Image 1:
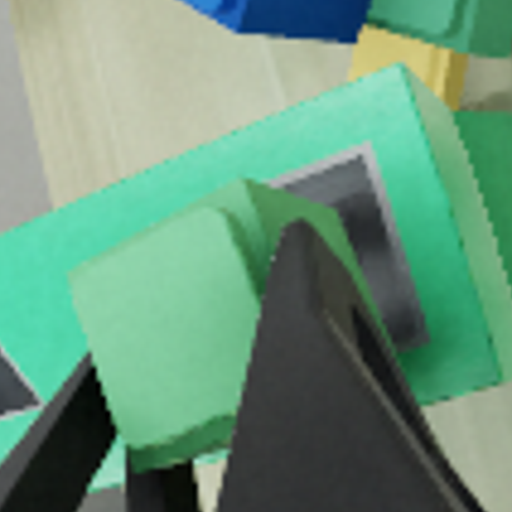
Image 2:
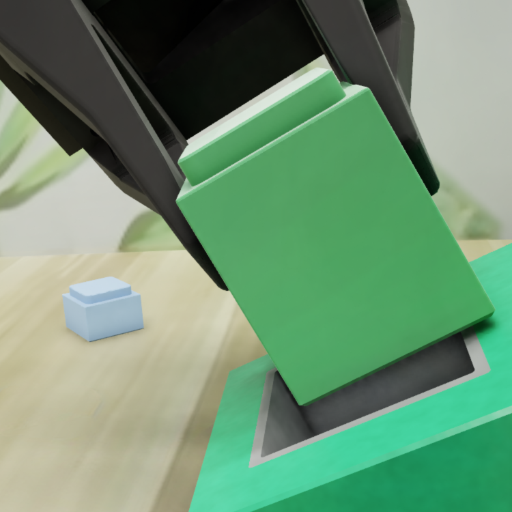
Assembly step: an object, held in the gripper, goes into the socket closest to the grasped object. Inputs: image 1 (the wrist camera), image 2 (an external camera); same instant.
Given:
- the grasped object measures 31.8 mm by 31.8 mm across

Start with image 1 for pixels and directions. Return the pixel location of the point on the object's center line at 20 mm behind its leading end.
(243, 329)
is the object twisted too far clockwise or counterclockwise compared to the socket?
counterclockwise
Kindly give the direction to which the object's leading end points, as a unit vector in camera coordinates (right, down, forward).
[0.46, 0.08, 0.88]
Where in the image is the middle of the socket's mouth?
(305, 273)
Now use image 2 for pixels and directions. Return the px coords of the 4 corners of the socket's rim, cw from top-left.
(274, 371), (447, 294), (475, 371), (260, 458)
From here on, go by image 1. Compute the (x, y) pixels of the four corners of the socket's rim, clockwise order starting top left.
(203, 216), (363, 153), (418, 335), (248, 387)
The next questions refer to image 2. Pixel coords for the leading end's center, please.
(380, 331)
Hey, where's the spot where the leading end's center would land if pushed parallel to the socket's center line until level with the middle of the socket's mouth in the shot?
(384, 339)
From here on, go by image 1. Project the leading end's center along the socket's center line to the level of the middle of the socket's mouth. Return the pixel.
(294, 328)
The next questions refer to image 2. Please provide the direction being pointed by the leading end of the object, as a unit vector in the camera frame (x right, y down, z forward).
[0.53, 0.84, 0.10]
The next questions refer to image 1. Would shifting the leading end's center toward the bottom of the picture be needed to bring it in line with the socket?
no
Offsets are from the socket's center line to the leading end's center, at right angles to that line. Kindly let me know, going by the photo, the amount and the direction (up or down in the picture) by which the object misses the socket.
Down, 10 mm
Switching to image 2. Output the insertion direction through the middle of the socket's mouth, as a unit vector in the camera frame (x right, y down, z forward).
[0.52, 0.85, 0.10]
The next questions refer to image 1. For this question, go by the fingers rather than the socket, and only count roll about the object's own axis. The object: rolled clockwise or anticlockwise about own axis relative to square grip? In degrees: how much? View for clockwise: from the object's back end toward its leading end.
0°
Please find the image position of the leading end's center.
(291, 328)
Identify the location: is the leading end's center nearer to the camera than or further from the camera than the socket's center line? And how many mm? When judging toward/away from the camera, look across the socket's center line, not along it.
further, 2 mm
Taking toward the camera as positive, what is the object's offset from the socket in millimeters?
-2 mm
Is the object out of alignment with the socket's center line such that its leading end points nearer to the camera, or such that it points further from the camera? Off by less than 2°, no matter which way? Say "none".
none
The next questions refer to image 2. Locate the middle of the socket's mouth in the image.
(359, 371)
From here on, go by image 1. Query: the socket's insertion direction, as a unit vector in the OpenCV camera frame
[0.47, 0.08, 0.88]
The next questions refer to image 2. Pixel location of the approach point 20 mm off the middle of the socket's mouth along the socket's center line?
(298, 266)
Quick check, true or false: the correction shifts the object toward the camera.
True
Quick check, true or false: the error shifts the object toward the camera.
False
